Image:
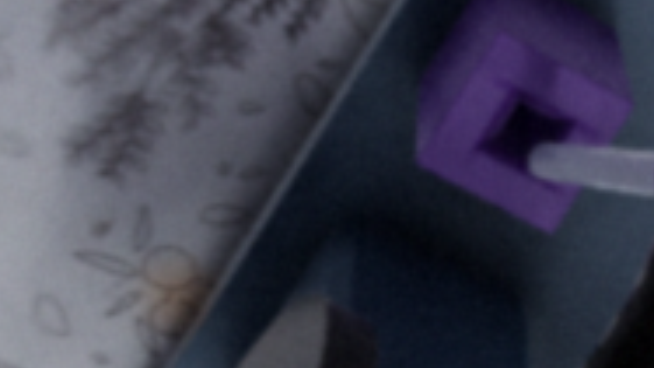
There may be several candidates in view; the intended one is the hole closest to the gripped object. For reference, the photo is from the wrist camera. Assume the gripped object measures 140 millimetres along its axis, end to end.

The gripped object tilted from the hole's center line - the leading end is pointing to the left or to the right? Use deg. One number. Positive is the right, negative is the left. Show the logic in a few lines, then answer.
Leading end at (541, 160)
50 mm back along its center line: (636, 172)
If it were straight, that would be at (559, 323)
The difference has a component of 92.3 px to the right
At about 7.76 px/mm, that's 92.3 / 7.76 = 11.9 mm
Its back end leans asin(11.9 / 50) = 14° that way, so its leading end points to the left
So: -14

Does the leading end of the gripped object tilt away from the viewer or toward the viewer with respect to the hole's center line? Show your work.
Leading end at (541, 160)
50 mm back along its center line: (636, 172)
If it were straight, that would be at (559, 323)
The difference has a component of 122.3 px toward the viewer
At about 7.18 px/mm, that's 122.3 / 7.18 = 17.0 mm
Its back end leans asin(17.0 / 50) = 20° that way, so its leading end points away from the viewer
So: Away

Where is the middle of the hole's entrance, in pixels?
(526, 133)

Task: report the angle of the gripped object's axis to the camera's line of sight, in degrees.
14

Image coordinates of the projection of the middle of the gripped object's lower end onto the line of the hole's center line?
(529, 165)

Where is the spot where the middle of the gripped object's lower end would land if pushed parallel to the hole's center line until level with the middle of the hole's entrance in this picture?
(538, 128)

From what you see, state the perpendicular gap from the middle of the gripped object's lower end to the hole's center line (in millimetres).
2.1
